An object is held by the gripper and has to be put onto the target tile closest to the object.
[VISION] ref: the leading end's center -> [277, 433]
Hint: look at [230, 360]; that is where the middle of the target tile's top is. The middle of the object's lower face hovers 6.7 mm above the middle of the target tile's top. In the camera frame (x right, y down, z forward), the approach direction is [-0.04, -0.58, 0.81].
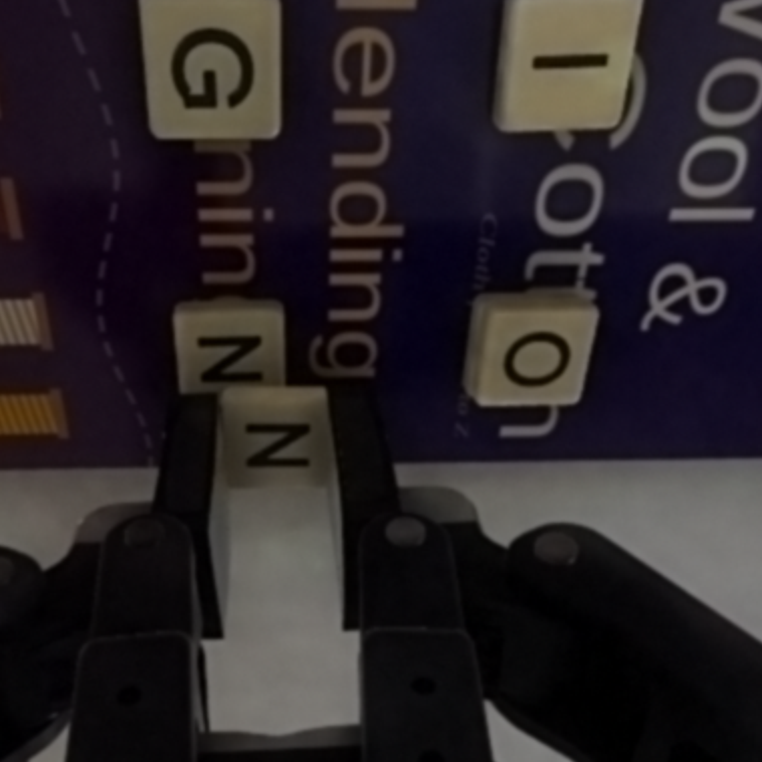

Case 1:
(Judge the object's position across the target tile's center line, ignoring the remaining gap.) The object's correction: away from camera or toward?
Toward the camera.
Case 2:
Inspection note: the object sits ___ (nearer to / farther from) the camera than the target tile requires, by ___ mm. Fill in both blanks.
Farther from, 11 mm
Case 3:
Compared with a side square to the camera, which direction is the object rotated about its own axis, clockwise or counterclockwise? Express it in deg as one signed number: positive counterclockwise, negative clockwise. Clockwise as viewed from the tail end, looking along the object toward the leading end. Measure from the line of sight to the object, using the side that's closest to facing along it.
-2
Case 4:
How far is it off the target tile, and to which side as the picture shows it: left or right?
8 mm to the right
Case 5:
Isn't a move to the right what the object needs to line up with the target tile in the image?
No
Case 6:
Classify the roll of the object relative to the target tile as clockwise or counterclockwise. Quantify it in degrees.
Clockwise, 1°
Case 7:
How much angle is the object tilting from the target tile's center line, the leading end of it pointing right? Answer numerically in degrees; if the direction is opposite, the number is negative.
0
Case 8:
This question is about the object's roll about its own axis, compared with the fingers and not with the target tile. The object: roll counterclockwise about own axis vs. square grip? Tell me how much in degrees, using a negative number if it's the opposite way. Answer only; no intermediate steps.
-3
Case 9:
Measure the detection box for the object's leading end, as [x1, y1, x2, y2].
[222, 385, 332, 478]
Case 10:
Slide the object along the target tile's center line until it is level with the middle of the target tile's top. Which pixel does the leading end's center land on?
[276, 414]
